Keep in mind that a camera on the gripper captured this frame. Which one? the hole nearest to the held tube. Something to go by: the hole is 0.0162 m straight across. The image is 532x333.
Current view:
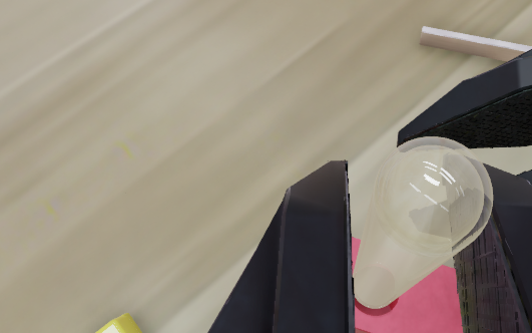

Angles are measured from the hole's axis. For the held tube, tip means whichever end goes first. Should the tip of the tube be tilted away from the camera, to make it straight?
No

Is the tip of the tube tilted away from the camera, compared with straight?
Yes

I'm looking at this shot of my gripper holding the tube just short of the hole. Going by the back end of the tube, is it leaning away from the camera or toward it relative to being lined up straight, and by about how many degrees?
Toward the camera, 13.3°
